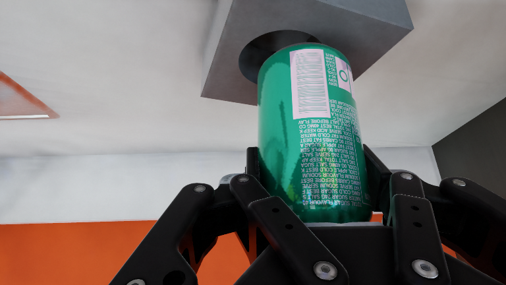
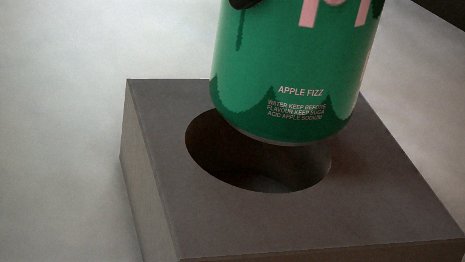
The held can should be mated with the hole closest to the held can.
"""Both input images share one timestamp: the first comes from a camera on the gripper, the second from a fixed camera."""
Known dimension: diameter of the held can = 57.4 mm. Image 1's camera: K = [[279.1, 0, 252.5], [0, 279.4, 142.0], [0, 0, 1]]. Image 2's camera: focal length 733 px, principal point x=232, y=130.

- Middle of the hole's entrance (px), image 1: x=281, y=62
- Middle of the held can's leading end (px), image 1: x=302, y=67
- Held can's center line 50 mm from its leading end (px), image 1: x=307, y=140
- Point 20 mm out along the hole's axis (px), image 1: x=283, y=87
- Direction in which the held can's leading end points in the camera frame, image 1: [0.01, -0.92, 0.38]
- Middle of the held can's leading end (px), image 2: x=277, y=111
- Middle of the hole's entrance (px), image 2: x=258, y=145
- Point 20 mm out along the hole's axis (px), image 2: x=268, y=102
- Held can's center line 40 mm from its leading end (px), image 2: x=296, y=21
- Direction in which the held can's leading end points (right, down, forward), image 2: [-0.14, 0.80, 0.58]
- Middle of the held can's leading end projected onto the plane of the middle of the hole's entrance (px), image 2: x=273, y=130
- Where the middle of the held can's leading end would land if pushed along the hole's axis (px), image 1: x=300, y=56

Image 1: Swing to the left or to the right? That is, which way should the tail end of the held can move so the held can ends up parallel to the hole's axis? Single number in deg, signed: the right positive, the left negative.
+1.9

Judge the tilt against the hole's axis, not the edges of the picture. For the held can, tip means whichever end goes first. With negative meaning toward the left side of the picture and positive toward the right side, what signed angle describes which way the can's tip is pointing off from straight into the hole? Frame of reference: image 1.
+1.9°

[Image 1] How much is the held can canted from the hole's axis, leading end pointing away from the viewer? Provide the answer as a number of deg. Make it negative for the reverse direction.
-0.4

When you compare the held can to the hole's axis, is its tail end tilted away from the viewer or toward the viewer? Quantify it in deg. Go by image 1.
Away, 0.4°

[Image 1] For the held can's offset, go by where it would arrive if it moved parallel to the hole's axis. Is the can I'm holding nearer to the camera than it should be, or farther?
It's nearer than it should be.

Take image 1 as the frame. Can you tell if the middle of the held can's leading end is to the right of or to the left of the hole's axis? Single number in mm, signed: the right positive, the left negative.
+13.1

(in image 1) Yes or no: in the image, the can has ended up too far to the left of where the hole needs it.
No
